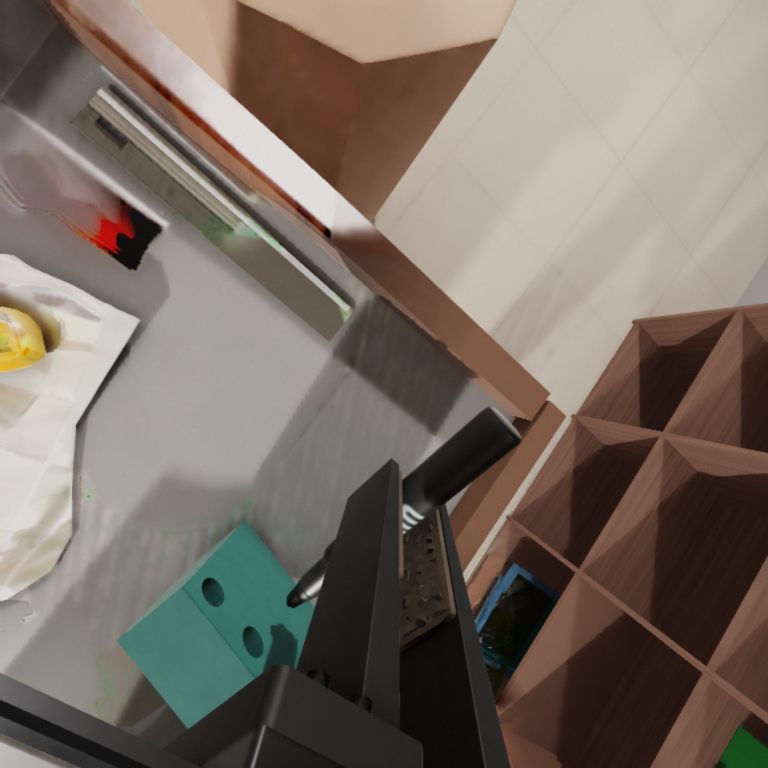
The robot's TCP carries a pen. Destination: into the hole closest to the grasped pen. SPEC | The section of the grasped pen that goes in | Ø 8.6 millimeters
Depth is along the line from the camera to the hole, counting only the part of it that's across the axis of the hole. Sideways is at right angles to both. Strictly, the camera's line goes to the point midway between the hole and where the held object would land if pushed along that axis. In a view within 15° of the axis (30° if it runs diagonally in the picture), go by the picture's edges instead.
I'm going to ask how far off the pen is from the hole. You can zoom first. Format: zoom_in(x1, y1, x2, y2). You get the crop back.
zoom_in(200, 550, 360, 710)
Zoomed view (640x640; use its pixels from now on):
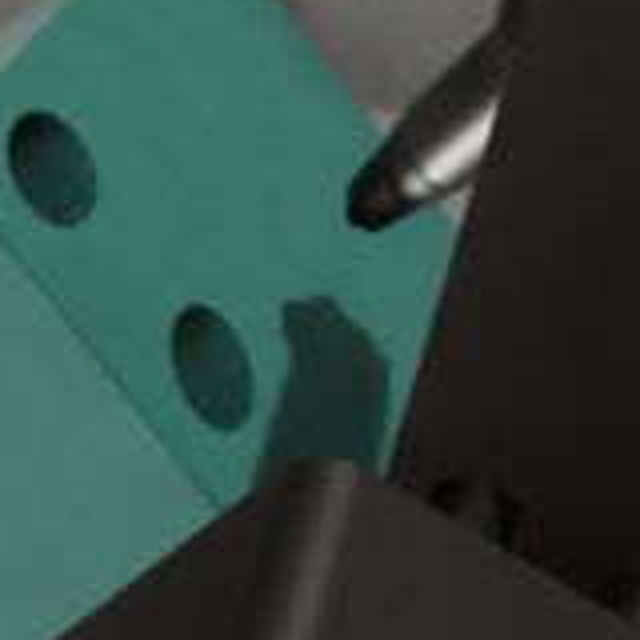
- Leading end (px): [351, 217]
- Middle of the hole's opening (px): [213, 366]
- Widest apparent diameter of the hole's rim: 134 px
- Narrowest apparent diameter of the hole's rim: 74 px
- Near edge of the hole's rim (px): [182, 393]
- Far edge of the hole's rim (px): [240, 341]
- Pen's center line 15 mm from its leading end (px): [433, 148]
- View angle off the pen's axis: 40°
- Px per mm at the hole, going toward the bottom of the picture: 10.7
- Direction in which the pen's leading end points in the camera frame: [-0.67, 0.69, 0.28]
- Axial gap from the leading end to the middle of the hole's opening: 1.51 cm
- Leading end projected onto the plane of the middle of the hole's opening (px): [236, 317]
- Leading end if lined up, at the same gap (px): [334, 259]
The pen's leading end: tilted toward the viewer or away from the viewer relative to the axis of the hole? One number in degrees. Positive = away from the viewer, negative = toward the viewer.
25
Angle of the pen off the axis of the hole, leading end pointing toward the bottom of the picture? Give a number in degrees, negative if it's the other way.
-1
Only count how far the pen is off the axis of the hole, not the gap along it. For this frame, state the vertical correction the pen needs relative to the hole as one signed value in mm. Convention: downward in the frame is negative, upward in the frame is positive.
-2.1 mm
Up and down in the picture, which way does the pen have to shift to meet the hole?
Down
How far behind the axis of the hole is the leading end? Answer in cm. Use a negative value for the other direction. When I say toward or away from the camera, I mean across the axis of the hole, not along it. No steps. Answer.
0.75
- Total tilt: 25°
